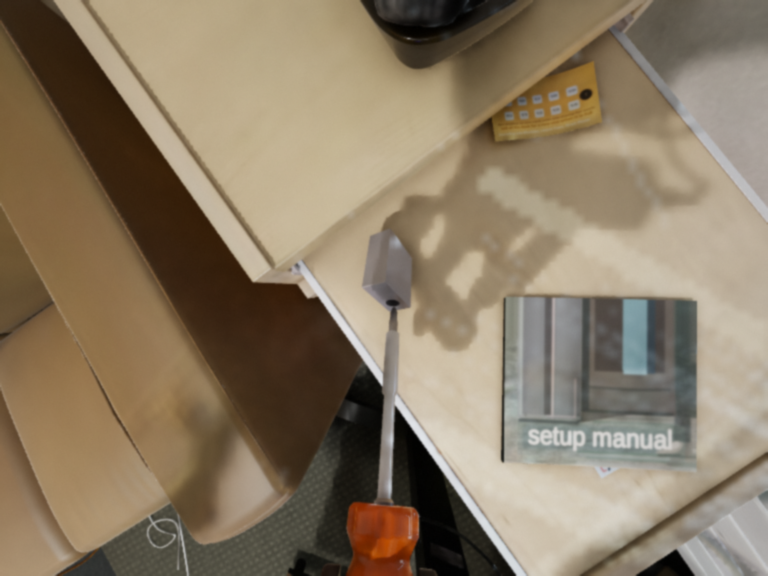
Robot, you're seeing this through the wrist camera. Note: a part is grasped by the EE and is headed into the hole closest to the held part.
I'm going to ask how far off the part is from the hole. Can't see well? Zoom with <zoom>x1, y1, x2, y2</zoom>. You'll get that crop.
<zoom>330, 290, 430, 390</zoom>
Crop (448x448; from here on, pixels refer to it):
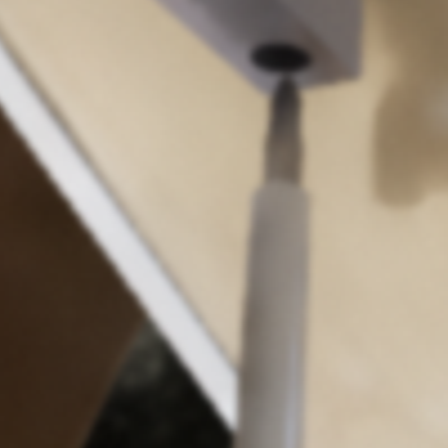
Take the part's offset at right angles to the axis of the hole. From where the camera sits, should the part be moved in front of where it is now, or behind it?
in front
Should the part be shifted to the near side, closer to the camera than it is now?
Yes
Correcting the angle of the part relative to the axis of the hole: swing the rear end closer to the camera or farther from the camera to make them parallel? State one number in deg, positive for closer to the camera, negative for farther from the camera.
-9.3
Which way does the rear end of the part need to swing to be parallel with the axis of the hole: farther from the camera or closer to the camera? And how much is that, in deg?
farther, 9.3 degrees
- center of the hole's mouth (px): (280, 58)
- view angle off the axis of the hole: 61.3 degrees
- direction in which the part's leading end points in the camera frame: [0.07, -0.74, 0.66]
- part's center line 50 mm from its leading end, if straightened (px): (265, 403)
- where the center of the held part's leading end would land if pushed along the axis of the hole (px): (288, 72)
